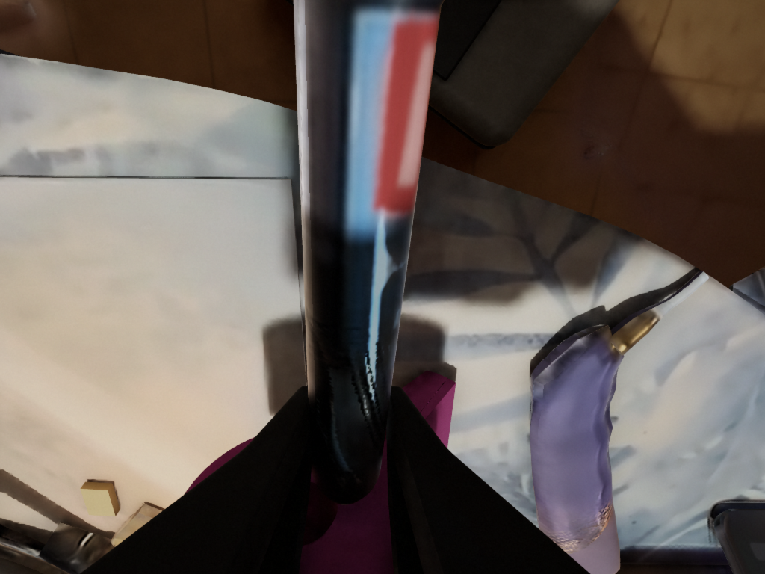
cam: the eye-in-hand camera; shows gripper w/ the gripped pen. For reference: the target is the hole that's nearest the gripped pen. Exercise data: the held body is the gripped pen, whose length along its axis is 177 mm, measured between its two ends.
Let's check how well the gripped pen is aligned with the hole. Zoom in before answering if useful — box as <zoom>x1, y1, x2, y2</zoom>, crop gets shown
<zoom>190, 164, 600, 574</zoom>
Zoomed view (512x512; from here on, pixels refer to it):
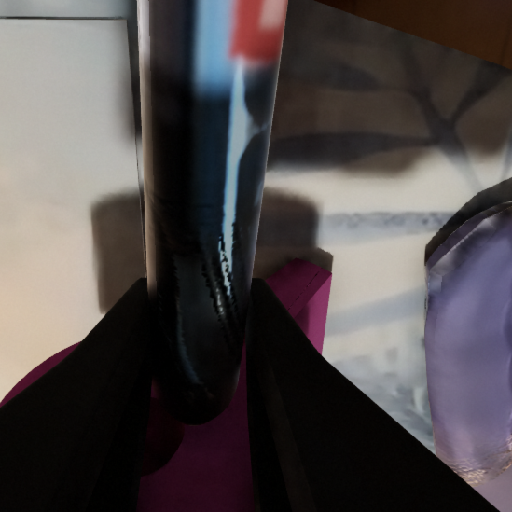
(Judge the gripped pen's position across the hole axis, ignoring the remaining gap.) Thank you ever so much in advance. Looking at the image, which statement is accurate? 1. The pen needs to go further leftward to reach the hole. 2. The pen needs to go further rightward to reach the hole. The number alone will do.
1
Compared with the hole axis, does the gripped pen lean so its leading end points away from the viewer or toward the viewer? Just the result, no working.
Away
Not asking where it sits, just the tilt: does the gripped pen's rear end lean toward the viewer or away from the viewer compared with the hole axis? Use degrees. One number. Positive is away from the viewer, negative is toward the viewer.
-8
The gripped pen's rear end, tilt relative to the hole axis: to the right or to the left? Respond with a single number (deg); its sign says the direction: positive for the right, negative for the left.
0
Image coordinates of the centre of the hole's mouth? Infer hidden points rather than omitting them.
(139, 434)
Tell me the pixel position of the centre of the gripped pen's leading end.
(193, 393)
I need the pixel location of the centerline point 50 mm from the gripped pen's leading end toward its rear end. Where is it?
(197, 208)
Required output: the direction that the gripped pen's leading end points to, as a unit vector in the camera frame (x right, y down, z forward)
[-0.06, 0.83, 0.55]
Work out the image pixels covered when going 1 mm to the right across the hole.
4.7
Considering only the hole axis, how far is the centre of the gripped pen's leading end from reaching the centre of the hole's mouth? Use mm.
12 mm
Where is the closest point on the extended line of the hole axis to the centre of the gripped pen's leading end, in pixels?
(136, 394)
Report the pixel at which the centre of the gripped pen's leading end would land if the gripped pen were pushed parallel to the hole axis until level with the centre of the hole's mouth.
(193, 432)
